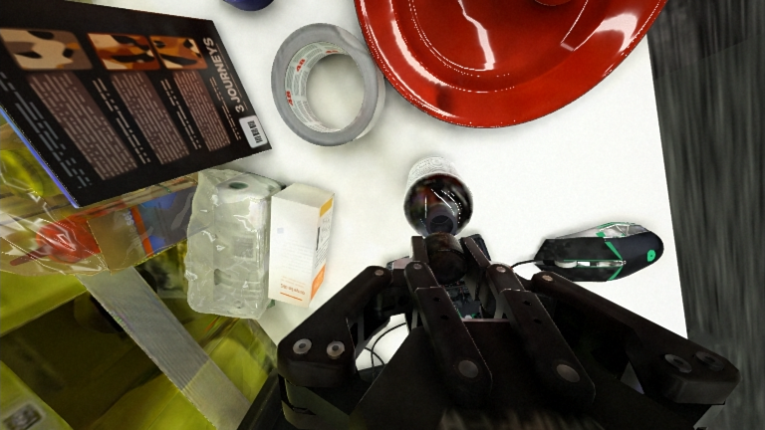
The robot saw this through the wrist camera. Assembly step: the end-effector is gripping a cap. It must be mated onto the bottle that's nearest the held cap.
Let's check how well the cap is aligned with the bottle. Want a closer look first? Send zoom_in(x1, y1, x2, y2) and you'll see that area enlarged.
zoom_in(390, 190, 490, 290)
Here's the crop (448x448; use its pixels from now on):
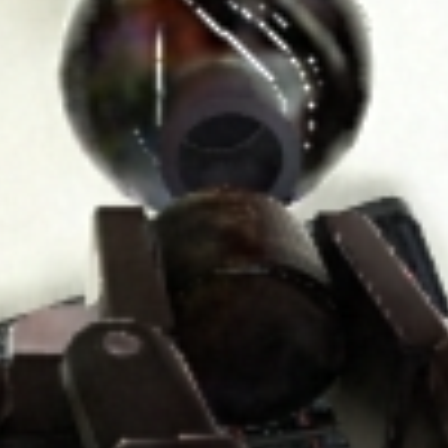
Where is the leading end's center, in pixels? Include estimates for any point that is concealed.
(219, 267)
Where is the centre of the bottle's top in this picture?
(229, 161)
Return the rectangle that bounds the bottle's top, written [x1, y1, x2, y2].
[158, 96, 302, 222]
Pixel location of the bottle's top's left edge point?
(158, 171)
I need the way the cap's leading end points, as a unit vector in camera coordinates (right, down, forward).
[0.03, -0.41, 0.91]
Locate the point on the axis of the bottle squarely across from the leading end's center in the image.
(240, 222)
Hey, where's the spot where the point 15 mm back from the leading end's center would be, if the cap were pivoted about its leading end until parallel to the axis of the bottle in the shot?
(227, 324)
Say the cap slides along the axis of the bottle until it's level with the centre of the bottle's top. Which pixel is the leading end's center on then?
(211, 203)
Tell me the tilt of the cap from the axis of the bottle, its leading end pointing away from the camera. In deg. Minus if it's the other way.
-3
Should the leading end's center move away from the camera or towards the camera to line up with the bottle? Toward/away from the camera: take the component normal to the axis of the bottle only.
towards
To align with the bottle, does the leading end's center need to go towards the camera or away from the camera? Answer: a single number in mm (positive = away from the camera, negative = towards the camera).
-7.0
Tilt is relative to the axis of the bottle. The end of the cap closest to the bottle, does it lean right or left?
It leans left.
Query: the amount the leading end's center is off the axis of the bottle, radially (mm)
8.0 mm
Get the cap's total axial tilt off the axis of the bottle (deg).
6°
